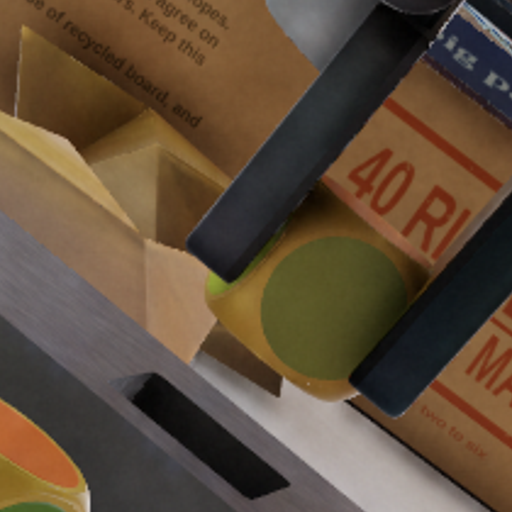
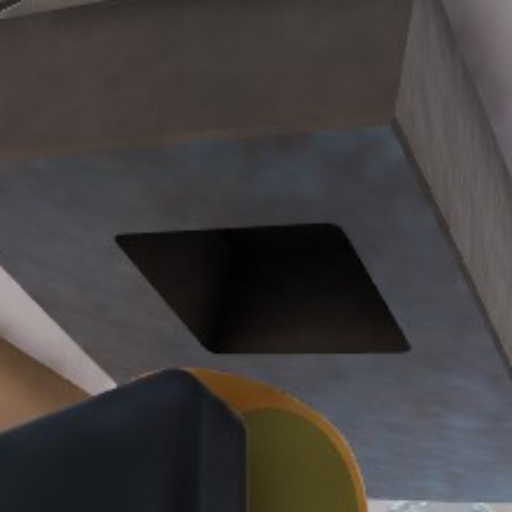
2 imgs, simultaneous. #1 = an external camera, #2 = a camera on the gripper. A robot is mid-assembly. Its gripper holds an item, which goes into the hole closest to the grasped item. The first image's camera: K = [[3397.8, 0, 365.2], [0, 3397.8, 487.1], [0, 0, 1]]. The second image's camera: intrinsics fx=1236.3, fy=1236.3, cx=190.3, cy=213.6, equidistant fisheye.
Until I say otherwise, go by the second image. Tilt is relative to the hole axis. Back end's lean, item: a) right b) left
b
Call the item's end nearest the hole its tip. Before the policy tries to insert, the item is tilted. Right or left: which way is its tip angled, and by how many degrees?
Right, 4 degrees
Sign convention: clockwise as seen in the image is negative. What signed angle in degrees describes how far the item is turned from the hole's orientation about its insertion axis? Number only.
26
